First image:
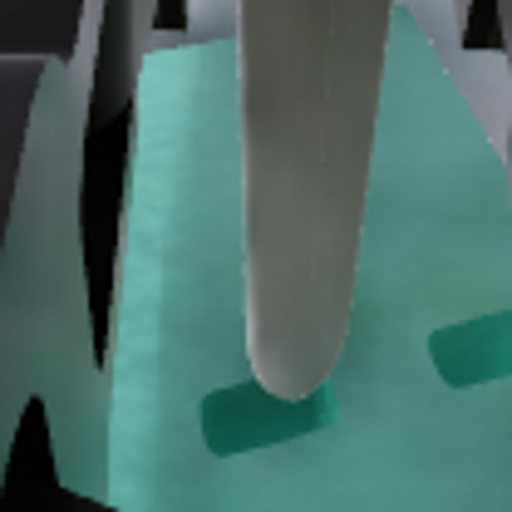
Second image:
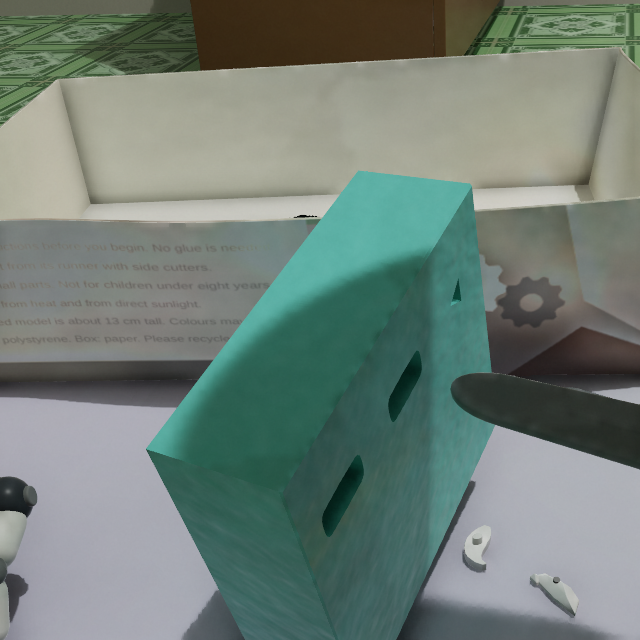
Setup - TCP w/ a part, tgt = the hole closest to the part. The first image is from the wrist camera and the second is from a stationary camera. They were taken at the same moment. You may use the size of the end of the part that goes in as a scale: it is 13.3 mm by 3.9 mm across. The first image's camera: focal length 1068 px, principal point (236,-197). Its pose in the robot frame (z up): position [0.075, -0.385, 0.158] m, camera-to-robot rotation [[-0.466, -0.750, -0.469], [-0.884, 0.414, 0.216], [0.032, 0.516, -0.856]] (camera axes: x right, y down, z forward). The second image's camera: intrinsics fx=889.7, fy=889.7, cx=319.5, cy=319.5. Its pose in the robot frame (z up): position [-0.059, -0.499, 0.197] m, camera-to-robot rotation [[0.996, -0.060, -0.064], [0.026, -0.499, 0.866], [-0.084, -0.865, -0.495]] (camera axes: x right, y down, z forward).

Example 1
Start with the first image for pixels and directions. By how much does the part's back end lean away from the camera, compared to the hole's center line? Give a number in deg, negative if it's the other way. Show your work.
Leading end at (295,390)
50 mm back along its center line: (309,84)
If it were straight, that would be at (311,98)
The difference has a component of 14.2 px away from the camera
At about 7.52 px/mm, that's 14.2 / 7.52 = 1.9 mm
Its back end leans asin(1.9 / 50) = 2° that way, so its leading end points towards the camera
So: 2
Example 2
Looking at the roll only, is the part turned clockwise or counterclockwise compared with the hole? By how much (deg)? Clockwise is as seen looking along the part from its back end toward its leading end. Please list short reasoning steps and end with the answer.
Across its leading end, its midline runs from (273,397) to (316,382)
Matched to the hole, that would run from (272,396) to (317,384)
So it's rolled about 3° counterclockwise
So: 3 degrees counterclockwise
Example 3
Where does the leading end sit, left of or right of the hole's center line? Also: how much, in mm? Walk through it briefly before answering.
Leading end at (295,390), hole at (269,409)
Gap along the axis ≈ 12.6 mm
Pushed straight in, it lands at (291,446)
Its miss has a component of 24.5 px right
Scale that way ≈ 7.69 px/mm
Offset = 24.5 / 7.69 = 3.2 mm
So: 3.2 mm right
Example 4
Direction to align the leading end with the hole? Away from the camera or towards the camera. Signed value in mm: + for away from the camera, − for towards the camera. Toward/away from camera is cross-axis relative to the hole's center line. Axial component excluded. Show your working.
The first image: leading end at (295,390), hole at (269,409)
The second image: leading end at (451,386), hole at (405,385)
Let g be the gap along the axis, d the offset away from the first image's camera, and s the offset to the right in the first image
s ≈ 3.2 mm
In the first image it looks 2.2 mm out along the axis: 0.49 g + 0.87 d - 0.02 s = 2.2
In the second image it looks 9.9 mm out along the axis: 0.93 g + 0.19 d - 0.31 s = 9.9
Solving: g = 12.6 mm, d = -4.5 mm
So: 4.5
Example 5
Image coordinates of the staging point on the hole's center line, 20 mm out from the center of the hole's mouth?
(272,317)
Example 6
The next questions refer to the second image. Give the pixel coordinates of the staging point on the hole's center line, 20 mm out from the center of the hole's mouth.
(486,404)
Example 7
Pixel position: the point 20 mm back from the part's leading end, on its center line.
(539,409)
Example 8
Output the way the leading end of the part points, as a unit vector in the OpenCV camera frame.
[-0.87, -0.21, 0.44]
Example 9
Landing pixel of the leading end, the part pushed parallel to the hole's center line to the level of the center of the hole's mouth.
(399,374)
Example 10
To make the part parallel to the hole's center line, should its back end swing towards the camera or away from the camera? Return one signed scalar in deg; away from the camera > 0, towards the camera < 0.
-1
